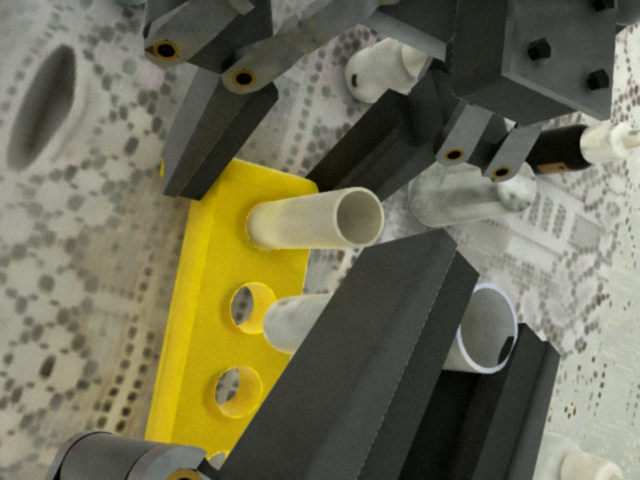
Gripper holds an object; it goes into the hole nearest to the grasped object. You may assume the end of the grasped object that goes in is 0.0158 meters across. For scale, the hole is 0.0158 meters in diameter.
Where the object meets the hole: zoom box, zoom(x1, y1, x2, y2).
zoom(180, 220, 370, 410)
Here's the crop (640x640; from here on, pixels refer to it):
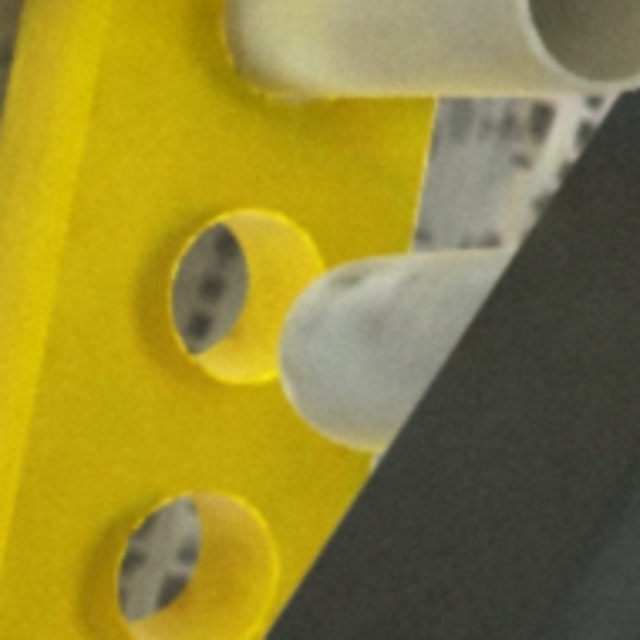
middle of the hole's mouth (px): (249, 296)
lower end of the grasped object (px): (338, 353)
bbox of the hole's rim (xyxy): [173, 214, 324, 378]
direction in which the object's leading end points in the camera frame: [-0.56, 0.10, 0.82]
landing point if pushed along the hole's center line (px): (196, 320)

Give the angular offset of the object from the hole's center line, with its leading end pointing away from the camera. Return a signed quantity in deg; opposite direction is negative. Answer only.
-3

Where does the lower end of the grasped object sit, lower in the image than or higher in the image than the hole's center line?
lower

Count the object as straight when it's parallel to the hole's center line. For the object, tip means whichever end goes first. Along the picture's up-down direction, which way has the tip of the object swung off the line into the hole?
Downward

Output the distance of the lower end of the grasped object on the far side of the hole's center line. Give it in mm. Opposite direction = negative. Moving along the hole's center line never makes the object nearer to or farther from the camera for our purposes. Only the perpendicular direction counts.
-4.9

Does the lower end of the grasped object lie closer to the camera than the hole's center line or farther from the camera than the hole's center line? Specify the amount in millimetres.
4.9 mm closer
